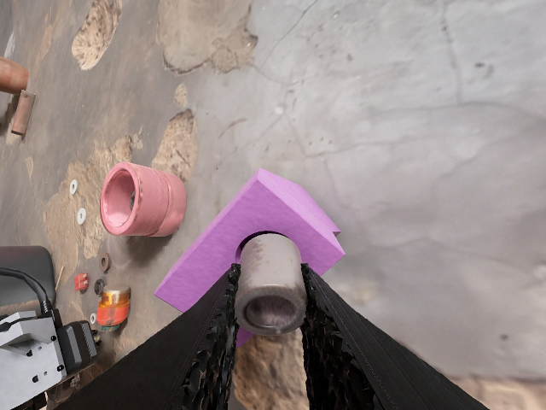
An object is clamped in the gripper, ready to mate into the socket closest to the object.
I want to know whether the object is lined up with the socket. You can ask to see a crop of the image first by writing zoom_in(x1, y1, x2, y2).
zoom_in(200, 210, 360, 370)
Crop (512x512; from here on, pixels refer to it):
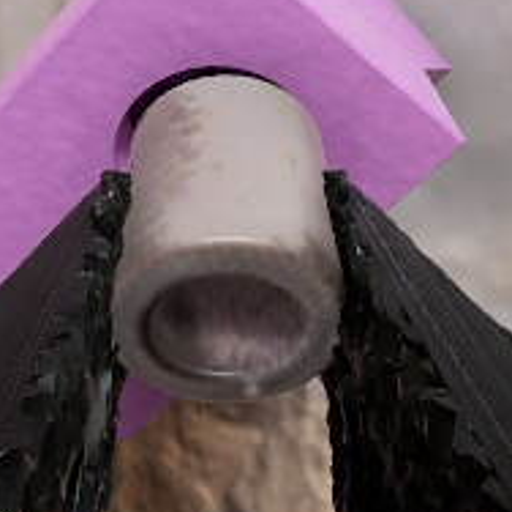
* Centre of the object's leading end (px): (226, 150)
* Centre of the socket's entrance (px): (215, 159)
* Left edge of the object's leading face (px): (131, 150)
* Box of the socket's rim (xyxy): [113, 66, 317, 244]
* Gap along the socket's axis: 5.9 mm
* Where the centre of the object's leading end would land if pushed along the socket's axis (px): (226, 129)
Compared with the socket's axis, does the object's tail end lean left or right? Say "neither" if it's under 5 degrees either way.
neither
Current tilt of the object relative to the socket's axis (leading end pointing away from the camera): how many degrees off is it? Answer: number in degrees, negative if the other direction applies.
-9
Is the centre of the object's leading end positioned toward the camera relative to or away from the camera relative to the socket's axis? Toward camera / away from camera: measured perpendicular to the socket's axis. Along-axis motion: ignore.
Toward
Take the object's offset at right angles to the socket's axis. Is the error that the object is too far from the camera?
No
